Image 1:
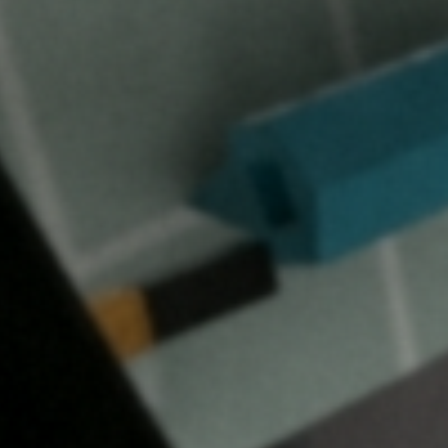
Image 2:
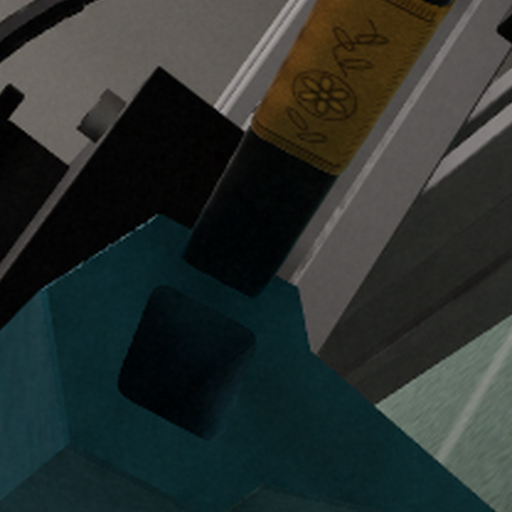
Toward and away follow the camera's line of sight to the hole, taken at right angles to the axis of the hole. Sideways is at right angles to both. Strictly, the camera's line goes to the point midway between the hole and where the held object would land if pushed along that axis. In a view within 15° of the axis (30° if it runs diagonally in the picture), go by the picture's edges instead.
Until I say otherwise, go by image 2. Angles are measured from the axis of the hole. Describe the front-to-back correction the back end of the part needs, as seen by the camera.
Leaning away from the camera

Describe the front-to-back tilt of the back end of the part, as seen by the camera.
Leaning toward the camera

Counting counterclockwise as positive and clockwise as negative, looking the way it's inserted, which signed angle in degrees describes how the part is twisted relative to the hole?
-6°

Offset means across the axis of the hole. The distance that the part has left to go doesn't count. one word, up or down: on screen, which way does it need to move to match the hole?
down

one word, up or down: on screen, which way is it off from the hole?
up

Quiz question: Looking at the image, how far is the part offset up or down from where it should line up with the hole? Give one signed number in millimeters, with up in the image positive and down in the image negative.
+3.5 mm

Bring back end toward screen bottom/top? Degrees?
Toward screen bottom, 8°

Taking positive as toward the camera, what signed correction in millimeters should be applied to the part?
+5.4 mm

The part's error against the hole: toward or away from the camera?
Away
